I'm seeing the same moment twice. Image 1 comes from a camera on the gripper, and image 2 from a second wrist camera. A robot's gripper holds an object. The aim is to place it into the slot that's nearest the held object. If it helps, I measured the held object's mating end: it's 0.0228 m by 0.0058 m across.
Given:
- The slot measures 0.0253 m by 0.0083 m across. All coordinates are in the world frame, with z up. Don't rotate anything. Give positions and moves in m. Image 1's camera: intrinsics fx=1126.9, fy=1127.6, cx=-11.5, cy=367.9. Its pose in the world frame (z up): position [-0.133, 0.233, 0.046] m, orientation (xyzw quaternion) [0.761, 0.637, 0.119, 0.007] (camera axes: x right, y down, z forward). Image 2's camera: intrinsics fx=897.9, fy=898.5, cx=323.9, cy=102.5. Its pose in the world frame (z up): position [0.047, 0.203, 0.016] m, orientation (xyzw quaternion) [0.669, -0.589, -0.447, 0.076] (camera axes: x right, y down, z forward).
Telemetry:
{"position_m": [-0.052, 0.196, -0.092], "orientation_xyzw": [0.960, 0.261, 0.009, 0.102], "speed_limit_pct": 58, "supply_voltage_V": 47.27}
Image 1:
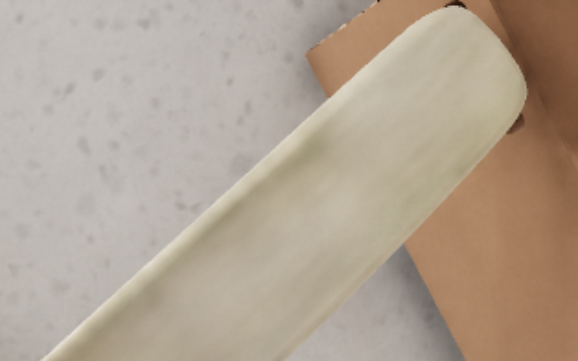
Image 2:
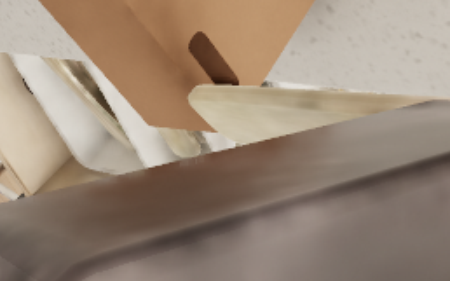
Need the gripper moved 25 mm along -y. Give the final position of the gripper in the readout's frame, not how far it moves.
[-0.052, 0.171, -0.092]
